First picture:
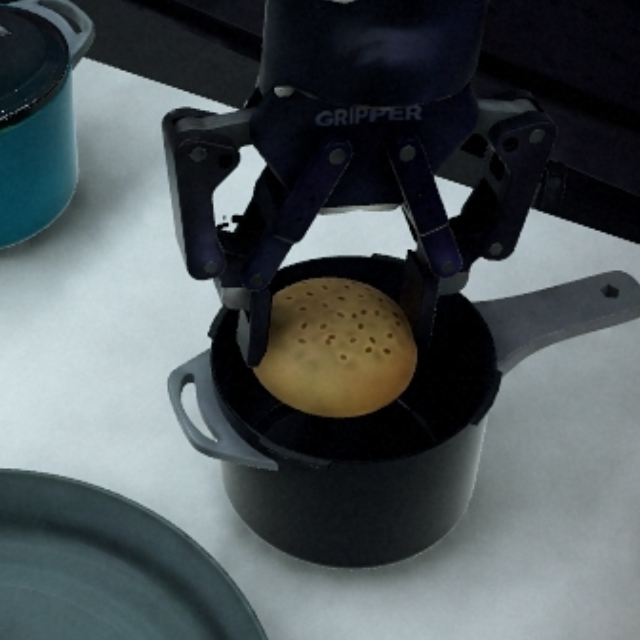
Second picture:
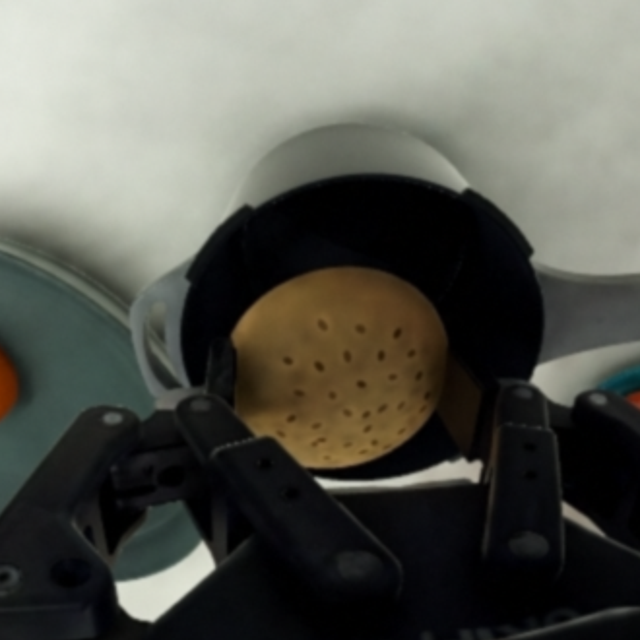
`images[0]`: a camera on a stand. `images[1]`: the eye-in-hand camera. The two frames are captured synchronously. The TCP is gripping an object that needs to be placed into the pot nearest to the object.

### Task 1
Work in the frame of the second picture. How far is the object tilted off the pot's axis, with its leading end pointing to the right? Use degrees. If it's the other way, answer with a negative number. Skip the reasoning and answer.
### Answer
-6
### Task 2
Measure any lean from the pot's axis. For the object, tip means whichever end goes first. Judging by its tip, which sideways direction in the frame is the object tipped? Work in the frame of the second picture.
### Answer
Left
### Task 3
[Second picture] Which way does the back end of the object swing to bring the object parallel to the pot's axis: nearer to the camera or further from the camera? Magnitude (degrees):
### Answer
Nearer, 1 deg
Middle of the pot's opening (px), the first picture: x=352, y=354
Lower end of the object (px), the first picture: x=331, y=354
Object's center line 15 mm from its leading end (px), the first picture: x=336, y=328
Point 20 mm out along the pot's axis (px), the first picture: x=353, y=319
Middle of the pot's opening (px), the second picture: x=365, y=354
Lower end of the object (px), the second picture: x=335, y=366
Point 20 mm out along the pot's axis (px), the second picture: x=368, y=396
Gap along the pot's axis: 4 mm
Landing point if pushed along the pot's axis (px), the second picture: x=335, y=358
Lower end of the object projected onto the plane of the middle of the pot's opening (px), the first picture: x=331, y=361
